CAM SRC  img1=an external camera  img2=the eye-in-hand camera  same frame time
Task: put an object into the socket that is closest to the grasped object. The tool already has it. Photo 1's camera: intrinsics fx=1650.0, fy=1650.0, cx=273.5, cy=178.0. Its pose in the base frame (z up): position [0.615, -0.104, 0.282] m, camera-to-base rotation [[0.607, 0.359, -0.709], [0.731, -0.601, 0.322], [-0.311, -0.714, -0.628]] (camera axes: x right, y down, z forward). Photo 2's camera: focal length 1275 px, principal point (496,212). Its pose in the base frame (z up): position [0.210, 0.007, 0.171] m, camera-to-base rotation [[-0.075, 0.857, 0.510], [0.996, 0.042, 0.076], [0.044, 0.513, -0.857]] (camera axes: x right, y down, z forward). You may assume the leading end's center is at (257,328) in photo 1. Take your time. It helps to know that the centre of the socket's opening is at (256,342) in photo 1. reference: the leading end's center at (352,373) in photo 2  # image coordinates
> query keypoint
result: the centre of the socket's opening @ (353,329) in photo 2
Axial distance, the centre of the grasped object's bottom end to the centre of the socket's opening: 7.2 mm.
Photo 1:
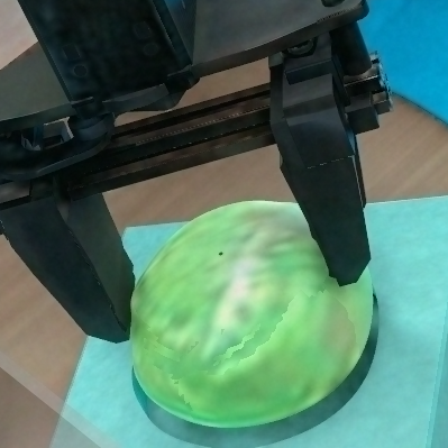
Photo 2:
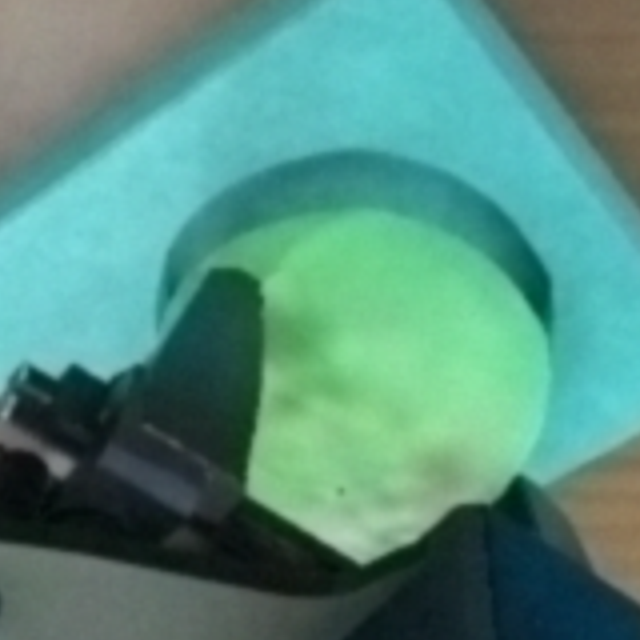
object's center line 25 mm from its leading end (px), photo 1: (221,259)
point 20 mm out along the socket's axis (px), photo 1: (230,287)
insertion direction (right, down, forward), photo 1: [0.31, 0.71, 0.63]
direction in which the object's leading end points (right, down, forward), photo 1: [0.33, 0.70, 0.63]
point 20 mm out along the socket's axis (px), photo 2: (346,406)
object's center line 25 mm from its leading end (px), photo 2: (339,478)
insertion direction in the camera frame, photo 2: [-0.04, -0.51, 0.86]
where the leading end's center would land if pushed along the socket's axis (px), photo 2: (354,347)
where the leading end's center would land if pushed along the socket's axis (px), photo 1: (266,348)
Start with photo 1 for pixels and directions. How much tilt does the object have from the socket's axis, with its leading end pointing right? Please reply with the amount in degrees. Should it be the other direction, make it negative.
1
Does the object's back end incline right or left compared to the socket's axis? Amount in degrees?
left, 1°
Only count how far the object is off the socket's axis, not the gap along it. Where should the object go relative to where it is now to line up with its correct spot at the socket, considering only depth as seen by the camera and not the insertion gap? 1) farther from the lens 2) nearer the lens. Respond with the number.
1
